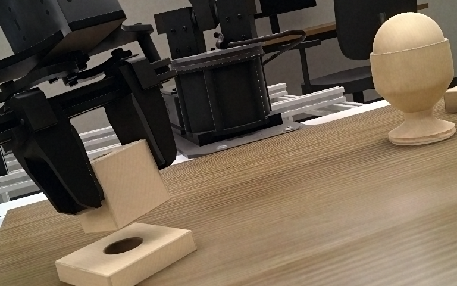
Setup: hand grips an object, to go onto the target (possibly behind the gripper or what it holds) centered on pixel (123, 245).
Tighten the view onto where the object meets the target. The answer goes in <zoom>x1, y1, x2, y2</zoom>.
<zoom>10, 36, 260, 286</zoom>
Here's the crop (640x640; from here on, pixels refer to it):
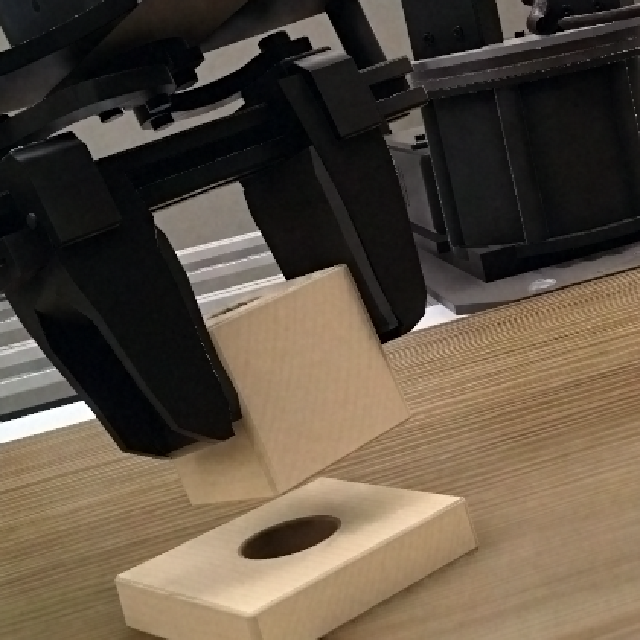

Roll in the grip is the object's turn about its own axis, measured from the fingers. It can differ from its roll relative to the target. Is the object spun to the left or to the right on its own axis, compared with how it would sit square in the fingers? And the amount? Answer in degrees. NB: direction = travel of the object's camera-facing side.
right, 0.5°

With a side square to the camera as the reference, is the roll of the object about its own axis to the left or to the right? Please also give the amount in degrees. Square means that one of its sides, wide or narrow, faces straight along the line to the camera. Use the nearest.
right, 31.0°

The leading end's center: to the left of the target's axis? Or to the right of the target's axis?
right

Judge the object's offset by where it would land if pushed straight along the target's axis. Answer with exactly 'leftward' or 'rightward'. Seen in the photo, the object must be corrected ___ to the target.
leftward

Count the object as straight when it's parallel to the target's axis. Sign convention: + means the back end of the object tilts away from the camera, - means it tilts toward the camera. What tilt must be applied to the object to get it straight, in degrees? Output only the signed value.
-5.3

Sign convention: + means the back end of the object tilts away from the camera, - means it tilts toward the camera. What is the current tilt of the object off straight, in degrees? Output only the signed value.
+5.3

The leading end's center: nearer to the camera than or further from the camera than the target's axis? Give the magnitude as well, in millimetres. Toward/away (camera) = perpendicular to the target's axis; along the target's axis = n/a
further, 3.5 mm

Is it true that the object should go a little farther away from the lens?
No

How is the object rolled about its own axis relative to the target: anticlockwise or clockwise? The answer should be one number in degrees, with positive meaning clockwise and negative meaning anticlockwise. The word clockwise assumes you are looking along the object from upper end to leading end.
-1.2

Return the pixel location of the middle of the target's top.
(289, 536)

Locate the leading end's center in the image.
(303, 462)

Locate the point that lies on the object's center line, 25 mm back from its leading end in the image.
(245, 331)

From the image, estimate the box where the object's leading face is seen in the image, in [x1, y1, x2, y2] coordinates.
[190, 416, 416, 508]

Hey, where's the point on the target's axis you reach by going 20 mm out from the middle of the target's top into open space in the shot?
(260, 427)

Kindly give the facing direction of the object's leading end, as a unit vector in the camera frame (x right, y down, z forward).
[0.38, 0.92, 0.13]

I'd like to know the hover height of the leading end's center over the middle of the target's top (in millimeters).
11.2 mm

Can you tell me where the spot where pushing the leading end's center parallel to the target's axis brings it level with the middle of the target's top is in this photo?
(318, 521)
